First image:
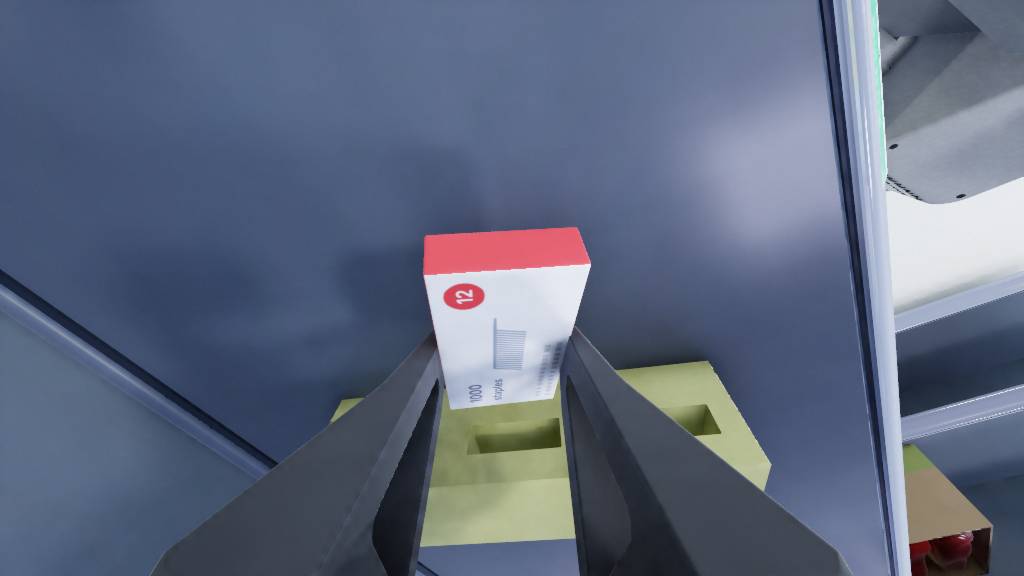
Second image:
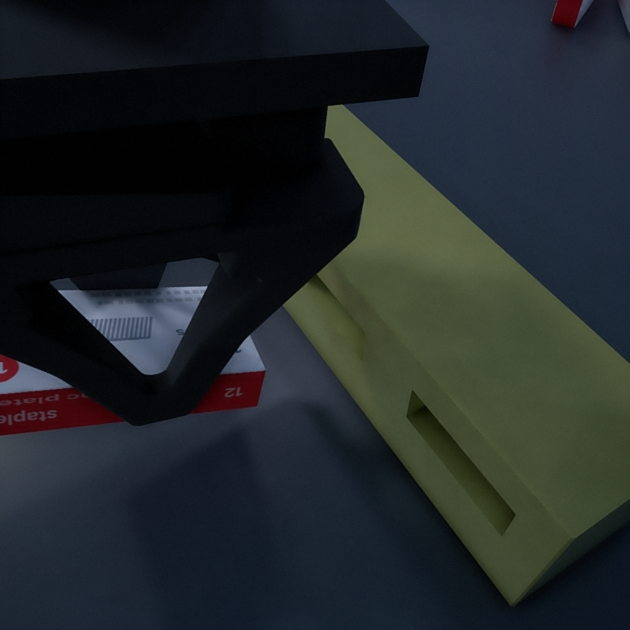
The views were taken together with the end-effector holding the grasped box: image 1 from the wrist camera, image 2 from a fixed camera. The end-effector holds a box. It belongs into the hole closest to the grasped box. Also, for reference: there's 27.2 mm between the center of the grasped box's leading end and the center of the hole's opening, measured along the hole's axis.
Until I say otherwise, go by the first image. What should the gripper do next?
Swing the box's rear end 7.8° left and 20.5° farther from the camera, pivoting on its leading end. Roll it 8.3° clockwise, as seen from its rear end. Then guide it straight in.
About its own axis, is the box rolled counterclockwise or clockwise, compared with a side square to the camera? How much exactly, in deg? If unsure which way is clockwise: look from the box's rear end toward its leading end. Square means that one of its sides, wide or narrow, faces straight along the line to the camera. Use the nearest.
counterclockwise, 8.6°
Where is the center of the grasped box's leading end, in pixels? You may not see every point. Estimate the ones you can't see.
[500, 387]
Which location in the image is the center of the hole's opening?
[513, 435]
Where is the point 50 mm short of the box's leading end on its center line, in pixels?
[504, 298]
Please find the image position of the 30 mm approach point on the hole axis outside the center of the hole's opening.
[499, 381]
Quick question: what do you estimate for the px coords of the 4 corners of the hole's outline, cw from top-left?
[470, 425], [559, 417], [561, 447], [466, 455]
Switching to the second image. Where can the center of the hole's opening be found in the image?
[327, 302]
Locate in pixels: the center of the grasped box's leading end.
[242, 343]
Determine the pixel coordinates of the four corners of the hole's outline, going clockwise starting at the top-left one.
[293, 246], [365, 332], [362, 362], [294, 277]
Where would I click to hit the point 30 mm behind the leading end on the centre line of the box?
[127, 350]
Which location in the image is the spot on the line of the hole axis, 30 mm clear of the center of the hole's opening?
[232, 348]
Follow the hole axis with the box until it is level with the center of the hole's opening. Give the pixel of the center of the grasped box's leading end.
[327, 302]
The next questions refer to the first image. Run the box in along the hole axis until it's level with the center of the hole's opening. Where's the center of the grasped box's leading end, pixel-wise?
[513, 436]
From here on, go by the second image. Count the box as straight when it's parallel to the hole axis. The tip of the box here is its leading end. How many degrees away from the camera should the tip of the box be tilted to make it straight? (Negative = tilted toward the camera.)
-7.6°
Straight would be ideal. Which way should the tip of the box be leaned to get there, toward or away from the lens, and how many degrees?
Toward the lens, 7.6°
